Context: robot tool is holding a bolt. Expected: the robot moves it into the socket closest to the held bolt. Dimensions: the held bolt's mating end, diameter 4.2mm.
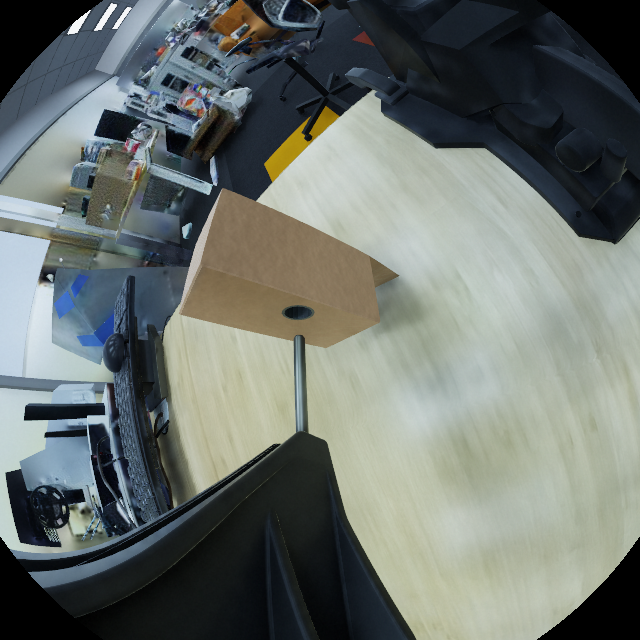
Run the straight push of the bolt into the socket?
No. Move the bolt 3 mm towards the camera. Then guide it straight in.
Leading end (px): [299, 336]
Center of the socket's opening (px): [298, 313]
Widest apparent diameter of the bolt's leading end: 12 px
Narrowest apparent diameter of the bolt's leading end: 4 px
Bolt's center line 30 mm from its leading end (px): [301, 418]
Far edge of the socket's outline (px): [298, 319]
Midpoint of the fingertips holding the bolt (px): [297, 443]
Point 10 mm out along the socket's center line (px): [298, 338]
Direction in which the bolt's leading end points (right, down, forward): [-0.05, -0.90, 0.44]
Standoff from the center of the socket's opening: 8 mm
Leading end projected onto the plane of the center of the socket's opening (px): [298, 316]
